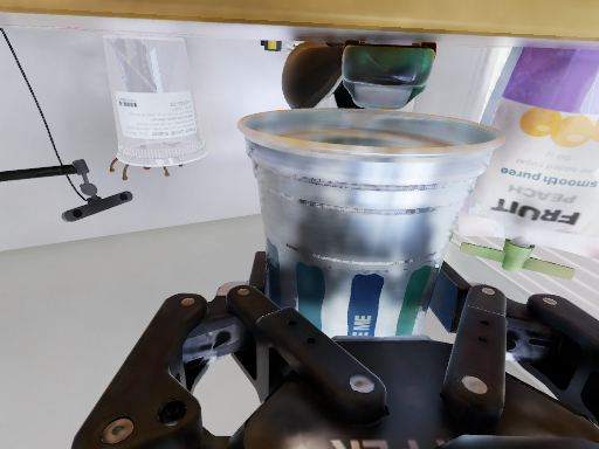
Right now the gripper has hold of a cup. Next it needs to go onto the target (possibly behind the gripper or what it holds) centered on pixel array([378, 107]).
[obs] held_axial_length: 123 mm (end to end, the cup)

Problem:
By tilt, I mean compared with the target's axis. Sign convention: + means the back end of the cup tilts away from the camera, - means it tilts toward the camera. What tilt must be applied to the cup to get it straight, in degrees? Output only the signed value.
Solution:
+3
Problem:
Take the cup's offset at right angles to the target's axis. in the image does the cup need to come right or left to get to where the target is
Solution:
right
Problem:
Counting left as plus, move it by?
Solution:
-5.0 mm
